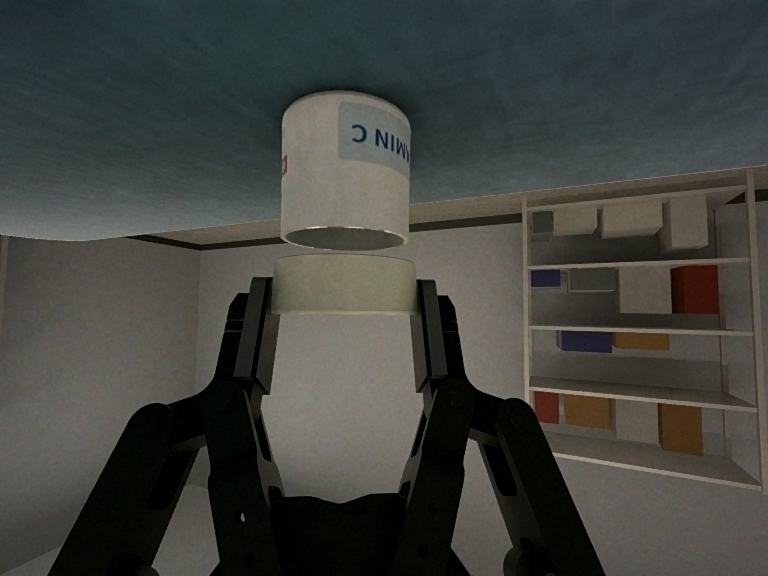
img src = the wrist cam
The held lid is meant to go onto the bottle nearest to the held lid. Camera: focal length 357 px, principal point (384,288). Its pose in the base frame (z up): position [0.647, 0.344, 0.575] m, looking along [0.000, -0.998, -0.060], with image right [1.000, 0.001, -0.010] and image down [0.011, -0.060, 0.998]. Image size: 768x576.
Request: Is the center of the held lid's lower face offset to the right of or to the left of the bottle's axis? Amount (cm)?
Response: Right, 0.04 cm

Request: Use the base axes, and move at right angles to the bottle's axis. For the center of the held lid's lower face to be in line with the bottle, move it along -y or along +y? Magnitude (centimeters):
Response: -y, 0.02 cm

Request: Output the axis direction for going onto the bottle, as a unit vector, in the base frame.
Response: [0.00, 0.00, -1.00]

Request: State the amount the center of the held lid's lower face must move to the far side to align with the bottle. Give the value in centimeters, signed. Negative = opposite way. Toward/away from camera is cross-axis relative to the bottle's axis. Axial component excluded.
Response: 0.02

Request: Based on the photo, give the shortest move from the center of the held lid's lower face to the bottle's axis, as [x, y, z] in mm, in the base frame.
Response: [-0.5, -0.2, 0.0]

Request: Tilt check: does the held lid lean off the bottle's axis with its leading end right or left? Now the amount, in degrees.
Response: 0 degrees
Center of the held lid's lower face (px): (346,264)
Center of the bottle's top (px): (345,240)
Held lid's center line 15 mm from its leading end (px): (345,303)
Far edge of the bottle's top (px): (345,250)
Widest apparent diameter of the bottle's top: 128 px
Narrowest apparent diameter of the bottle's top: 25 px
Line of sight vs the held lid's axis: 83 degrees
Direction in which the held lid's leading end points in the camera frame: [0.01, -1.00, 0.06]
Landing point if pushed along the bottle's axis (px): (346,240)
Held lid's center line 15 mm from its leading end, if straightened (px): (345,303)
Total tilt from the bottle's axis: 0 degrees
